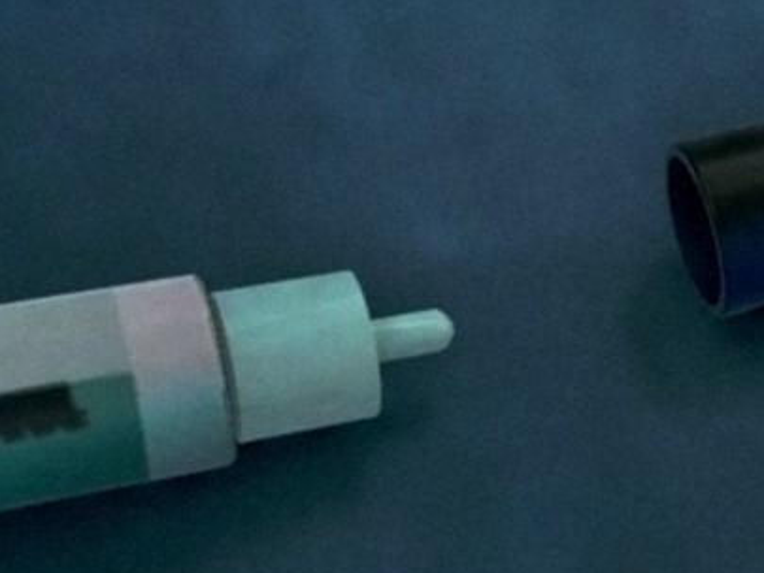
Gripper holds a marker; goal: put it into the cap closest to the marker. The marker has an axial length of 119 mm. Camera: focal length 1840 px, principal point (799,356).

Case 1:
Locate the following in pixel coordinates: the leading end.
(452,327)

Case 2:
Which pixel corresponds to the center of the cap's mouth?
(693,231)

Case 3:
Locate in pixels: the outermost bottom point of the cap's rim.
(715,306)

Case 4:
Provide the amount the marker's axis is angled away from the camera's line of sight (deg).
78

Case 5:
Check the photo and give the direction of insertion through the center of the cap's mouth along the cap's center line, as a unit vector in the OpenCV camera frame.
[0.92, -0.28, 0.27]

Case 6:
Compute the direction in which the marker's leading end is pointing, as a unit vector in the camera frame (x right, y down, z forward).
[0.91, -0.18, 0.38]

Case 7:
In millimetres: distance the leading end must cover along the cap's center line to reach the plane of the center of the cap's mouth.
23 mm

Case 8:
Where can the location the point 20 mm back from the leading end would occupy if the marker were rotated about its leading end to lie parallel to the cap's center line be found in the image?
(219,392)

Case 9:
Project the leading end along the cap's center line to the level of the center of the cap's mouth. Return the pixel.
(700,257)

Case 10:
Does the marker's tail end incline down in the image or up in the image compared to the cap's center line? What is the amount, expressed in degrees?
5° up

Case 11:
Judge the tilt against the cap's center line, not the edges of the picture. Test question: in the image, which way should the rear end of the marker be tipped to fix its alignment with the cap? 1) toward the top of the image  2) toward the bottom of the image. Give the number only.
2

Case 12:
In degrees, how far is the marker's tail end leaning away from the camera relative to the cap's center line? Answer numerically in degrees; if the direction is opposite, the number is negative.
-7

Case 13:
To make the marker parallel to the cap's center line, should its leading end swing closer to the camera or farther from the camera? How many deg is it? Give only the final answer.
7° closer
